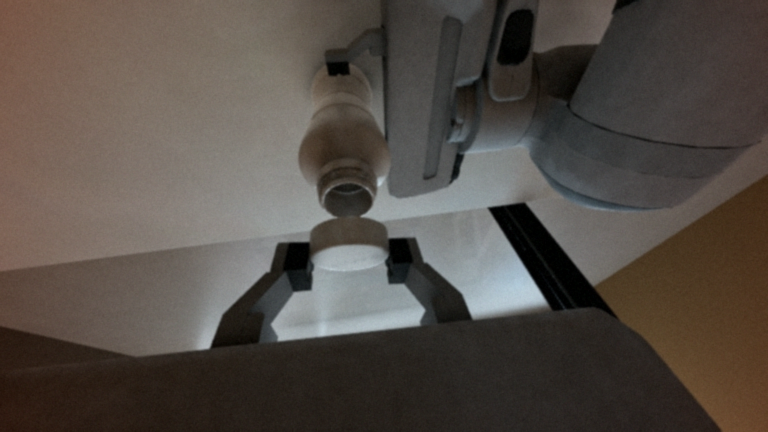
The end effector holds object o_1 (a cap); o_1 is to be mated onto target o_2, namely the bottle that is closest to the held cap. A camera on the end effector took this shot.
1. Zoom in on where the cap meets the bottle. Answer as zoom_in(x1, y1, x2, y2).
zoom_in(270, 140, 420, 290)
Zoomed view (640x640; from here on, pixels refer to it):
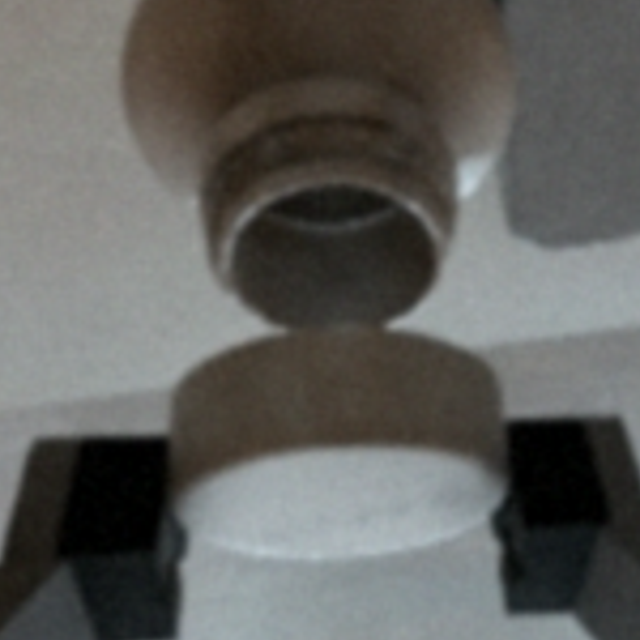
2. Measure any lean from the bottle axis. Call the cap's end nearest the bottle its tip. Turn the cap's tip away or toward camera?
away
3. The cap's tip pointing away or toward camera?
toward
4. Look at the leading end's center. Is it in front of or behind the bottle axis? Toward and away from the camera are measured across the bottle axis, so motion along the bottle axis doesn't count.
In front
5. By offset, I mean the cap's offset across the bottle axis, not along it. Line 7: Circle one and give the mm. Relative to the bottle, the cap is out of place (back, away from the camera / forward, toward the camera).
Forward, toward the camera, 6.5 mm
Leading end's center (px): [340, 405]
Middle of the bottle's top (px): [335, 265]
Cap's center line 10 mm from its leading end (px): [343, 484]
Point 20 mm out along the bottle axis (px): [341, 371]
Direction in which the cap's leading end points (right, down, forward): [-0.10, -0.86, 0.50]
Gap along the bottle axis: 30.5 mm
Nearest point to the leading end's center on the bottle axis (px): [345, 437]
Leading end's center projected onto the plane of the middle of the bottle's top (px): [330, 232]
